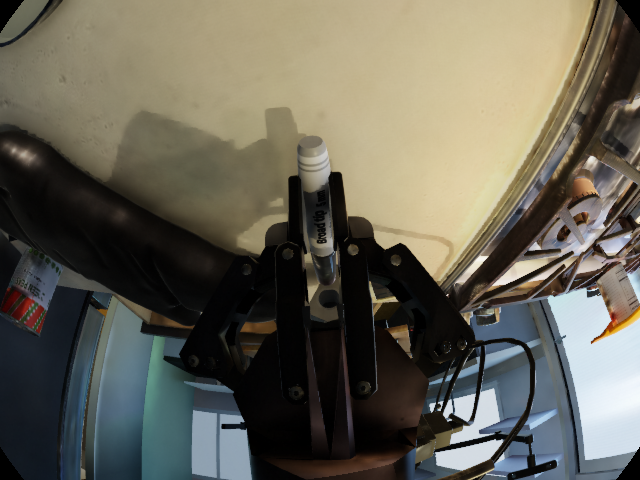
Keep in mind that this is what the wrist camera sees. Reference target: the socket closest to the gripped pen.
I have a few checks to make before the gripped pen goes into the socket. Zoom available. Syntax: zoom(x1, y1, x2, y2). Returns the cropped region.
zoom(260, 200, 370, 310)
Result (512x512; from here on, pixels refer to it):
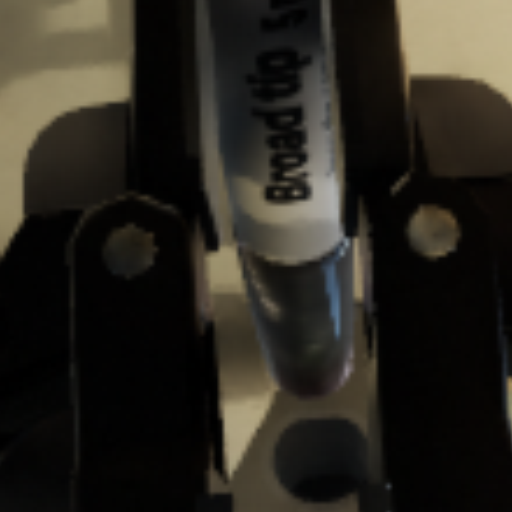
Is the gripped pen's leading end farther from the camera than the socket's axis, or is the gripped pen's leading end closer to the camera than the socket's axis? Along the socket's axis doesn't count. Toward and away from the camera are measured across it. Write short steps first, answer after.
Leading end at (309, 364), socket at (321, 457)
Gap along the axis ≈ 25.6 mm
Pushed straight in, it lands at (317, 424)
Its miss has a component of 33.8 px farther from the camera
Scale that way ≈ 4.34 px/mm
Offset = 33.8 / 4.34 = 7.8 mm
Final answer: farther
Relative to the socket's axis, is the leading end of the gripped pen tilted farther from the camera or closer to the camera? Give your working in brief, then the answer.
If it were straight, the gripped pen would be seen about 30° from end-on
It's seen about 27° from end-on
Its rear end leans 30 - 27 = 3° closer to the camera, so its leading end points farther from the camera
Final answer: farther
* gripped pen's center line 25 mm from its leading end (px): (302, 299)
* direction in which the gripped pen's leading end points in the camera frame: [0.07, 0.57, 0.82]
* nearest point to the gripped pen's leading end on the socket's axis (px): (314, 399)
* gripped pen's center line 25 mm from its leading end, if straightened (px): (300, 293)
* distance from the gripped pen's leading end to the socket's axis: 7.8 mm
